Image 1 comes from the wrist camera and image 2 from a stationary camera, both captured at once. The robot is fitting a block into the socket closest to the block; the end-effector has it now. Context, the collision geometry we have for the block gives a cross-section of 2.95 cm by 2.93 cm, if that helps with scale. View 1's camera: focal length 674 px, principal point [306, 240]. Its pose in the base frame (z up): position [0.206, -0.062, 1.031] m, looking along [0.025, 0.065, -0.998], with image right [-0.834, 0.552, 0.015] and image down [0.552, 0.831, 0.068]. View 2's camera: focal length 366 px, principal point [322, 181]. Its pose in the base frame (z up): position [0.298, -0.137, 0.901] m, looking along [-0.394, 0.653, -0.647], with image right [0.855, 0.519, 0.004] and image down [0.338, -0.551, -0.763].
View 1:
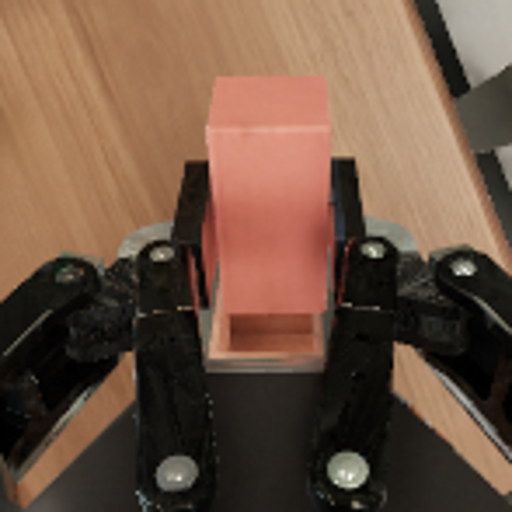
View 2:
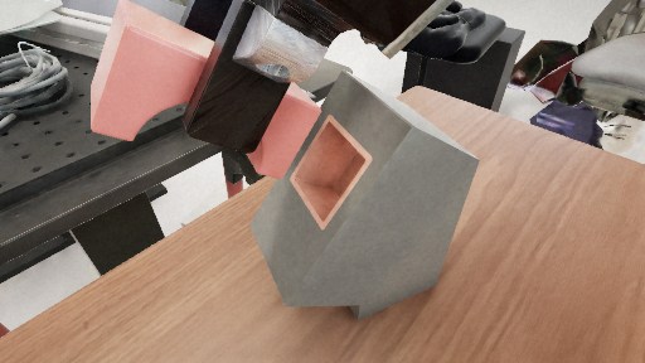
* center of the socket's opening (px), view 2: [326, 170]
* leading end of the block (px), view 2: [286, 127]
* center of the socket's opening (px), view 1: [267, 317]
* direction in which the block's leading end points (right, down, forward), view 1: [-0.01, 0.79, 0.62]
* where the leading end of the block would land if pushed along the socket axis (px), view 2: [335, 145]

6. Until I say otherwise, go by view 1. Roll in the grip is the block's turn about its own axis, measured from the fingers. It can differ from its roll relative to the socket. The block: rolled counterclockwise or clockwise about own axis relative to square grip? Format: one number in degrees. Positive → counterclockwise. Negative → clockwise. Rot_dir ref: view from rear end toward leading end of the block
0
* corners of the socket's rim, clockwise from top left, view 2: [329, 120], [366, 160], [322, 223], [293, 177]
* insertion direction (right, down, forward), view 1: [0.00, 0.79, 0.62]
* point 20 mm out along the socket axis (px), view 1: [265, 272]
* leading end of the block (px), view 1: [274, 281]
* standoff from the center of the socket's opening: 25.4 mm

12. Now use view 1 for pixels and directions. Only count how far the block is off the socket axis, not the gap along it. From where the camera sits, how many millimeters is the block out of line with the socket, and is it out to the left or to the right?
2.7 mm, to the right
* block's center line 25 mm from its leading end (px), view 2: [224, 104]
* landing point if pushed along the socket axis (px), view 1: [276, 339]
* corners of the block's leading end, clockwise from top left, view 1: [229, 251], [321, 250], [325, 314], [222, 316]

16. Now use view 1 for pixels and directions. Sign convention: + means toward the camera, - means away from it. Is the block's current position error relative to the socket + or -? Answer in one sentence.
The error is +.

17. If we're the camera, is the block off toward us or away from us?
toward us
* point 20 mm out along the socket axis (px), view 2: [287, 158]
